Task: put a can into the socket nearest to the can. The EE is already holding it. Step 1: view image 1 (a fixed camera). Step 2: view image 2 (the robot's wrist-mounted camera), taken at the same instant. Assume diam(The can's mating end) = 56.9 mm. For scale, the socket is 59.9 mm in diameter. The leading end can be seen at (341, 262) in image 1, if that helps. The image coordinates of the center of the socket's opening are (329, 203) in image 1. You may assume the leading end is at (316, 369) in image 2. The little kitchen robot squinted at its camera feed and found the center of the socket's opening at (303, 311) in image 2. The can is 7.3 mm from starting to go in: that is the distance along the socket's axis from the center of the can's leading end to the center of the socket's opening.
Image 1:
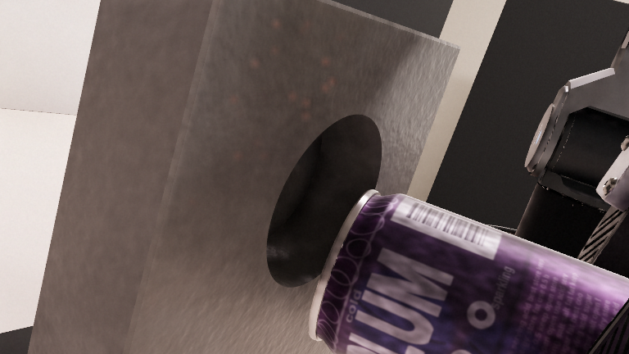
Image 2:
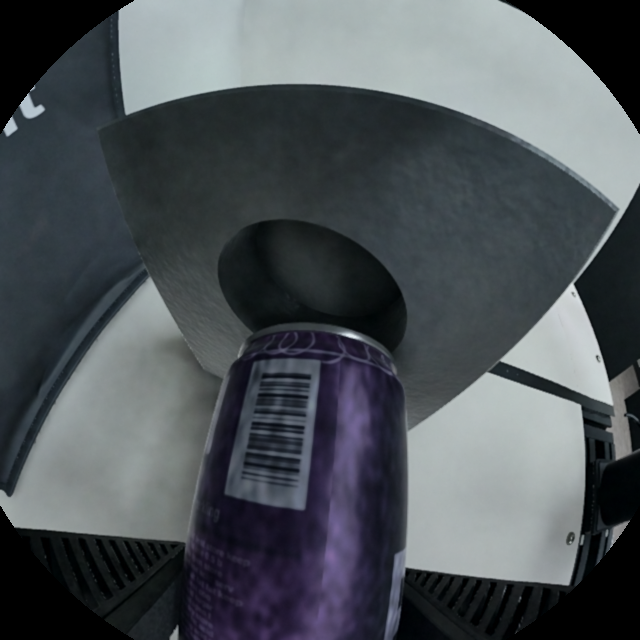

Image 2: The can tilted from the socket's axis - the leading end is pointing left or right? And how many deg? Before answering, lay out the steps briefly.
Leading end at (316, 369)
50 mm back along its center line: (299, 524)
If it were straight, that would be at (258, 513)
The difference has a component of 39.6 px right
At about 3.63 px/mm, that's 39.6 / 3.63 = 10.9 mm
Its tail end leans asin(10.9 / 50) = 13° that way, so its leading end points left
Answer: Left, 13°

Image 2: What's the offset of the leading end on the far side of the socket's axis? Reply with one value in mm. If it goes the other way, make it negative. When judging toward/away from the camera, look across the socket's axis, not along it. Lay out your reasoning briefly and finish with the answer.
Image 2: leading end at (316, 369), socket at (303, 311)
Image 1: leading end at (341, 262), socket at (329, 203)
Let g be the gap along the axis, d the offset away from image 2's camera, and s the offset to the right in image 2
s ≈ 11.0 mm
In image 2 it looks 15.7 mm out along the axis: 0.8 g + 0.6 d - 0.06 s = 15.7
In image 1 it looks 15.6 mm across the axis (down is positive): 0.99 d - 0.15 s = 15.6
Solving: g = 7.4 mm, d = 17.4 mm
Answer: 17.4

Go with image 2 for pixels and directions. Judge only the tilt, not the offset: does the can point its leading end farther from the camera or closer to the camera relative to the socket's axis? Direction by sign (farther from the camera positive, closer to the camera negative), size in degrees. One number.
4

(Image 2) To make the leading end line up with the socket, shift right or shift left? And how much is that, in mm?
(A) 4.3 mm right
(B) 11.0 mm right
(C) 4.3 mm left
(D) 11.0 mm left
D
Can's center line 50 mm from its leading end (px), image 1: (488, 324)
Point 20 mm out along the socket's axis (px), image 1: (382, 230)
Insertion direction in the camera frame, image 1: [-0.78, -0.39, 0.48]
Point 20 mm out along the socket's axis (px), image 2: (276, 367)
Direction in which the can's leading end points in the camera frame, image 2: [0.09, -0.76, 0.64]
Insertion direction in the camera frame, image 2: [0.32, -0.73, 0.60]
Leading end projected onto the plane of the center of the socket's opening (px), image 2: (323, 352)
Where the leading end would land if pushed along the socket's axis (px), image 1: (324, 252)

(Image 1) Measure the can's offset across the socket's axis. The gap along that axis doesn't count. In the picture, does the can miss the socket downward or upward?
It misses downward in the picture.

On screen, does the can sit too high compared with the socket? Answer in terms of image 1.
No
